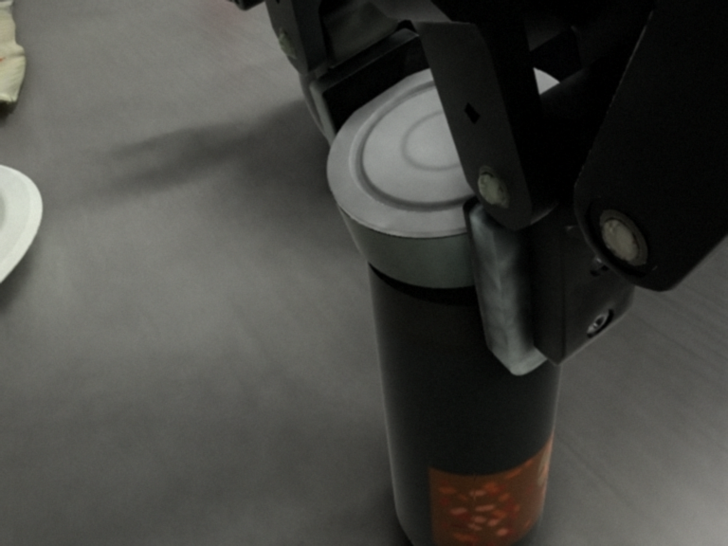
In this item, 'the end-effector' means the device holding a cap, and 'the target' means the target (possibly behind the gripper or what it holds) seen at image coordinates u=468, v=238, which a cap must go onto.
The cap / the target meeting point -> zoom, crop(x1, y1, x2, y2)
crop(270, 0, 700, 430)
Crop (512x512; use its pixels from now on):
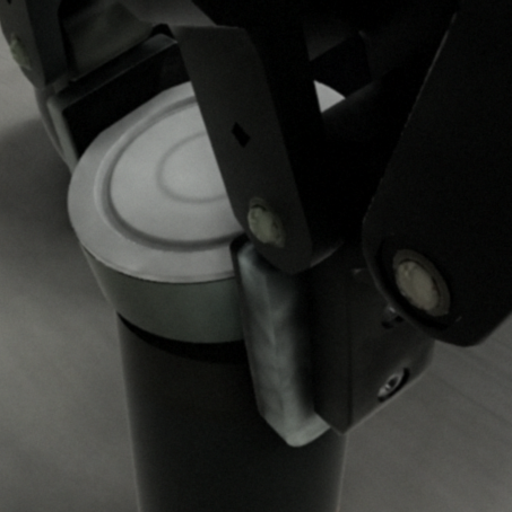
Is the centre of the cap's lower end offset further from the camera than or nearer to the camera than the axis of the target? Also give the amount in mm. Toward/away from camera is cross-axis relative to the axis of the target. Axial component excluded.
nearer, 4.2 mm
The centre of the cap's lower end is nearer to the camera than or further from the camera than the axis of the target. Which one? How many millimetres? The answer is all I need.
nearer, 4.2 mm
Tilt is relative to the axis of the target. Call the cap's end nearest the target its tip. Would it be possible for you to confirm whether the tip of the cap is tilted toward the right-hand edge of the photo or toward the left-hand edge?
It is tilted toward the right-hand edge.
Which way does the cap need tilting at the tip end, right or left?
Left
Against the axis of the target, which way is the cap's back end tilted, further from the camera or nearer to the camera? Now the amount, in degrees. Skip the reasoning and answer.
nearer, 15°
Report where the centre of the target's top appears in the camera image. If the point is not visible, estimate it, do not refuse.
(236, 283)
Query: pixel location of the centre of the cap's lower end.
(226, 231)
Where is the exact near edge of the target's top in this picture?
(237, 365)
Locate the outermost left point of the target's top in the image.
(111, 284)
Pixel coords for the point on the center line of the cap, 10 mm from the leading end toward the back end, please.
(213, 180)
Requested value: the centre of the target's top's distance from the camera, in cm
11.8 cm
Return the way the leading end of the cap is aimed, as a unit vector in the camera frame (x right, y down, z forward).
[0.29, 0.60, 0.74]
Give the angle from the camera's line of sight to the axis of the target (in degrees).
56°
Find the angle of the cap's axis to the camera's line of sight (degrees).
46°
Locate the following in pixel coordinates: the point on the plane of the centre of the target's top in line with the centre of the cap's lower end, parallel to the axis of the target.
(226, 298)
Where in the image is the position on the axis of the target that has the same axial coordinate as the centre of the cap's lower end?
(236, 217)
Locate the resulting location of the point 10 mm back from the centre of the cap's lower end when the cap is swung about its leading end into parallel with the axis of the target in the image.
(225, 168)
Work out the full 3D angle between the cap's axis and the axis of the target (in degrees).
18°
